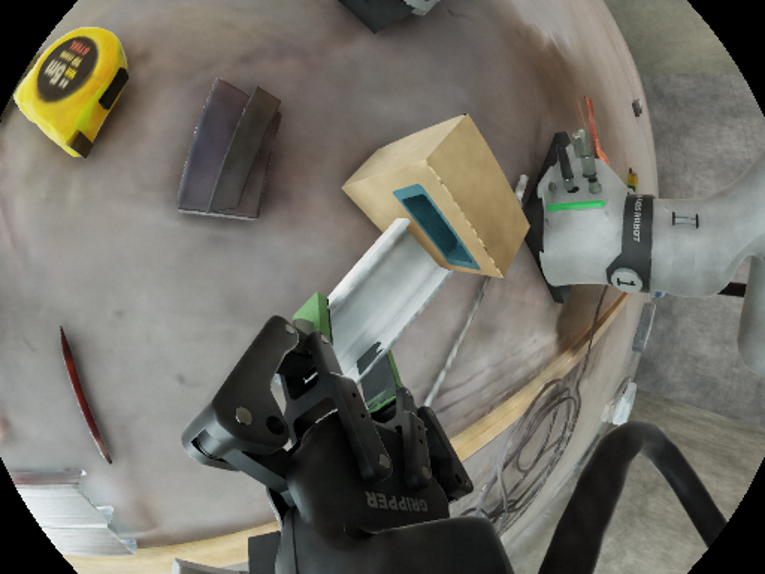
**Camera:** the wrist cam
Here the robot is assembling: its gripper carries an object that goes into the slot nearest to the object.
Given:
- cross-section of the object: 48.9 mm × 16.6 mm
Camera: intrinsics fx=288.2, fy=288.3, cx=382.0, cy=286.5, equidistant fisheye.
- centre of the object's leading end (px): (425, 245)
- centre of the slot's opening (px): (438, 230)
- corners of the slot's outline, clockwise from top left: (399, 198), (424, 194), (473, 262), (448, 259)
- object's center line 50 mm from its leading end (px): (372, 307)
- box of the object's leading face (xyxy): [395, 217, 454, 273]
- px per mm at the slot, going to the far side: 0.8
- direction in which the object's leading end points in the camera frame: [0.65, -0.76, 0.07]
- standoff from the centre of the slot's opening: 4.5 mm
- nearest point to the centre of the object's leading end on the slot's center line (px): (434, 236)
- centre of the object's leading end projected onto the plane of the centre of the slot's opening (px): (429, 240)

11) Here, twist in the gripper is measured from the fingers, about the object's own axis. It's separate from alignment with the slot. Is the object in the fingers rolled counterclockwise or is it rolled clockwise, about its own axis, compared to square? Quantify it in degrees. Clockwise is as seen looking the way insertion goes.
counterclockwise, 3°

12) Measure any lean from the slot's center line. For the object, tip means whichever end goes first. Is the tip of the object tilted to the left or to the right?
The tip is tilted to the right.

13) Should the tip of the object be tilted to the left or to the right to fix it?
The tip should be tilted to the left.

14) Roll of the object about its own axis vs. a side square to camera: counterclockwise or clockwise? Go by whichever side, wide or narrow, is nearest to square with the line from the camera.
clockwise

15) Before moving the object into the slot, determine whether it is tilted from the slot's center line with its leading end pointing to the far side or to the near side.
near side

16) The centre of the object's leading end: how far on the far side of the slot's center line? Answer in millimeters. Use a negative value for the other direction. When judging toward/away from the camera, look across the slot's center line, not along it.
16.6

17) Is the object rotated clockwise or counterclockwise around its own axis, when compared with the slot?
counterclockwise
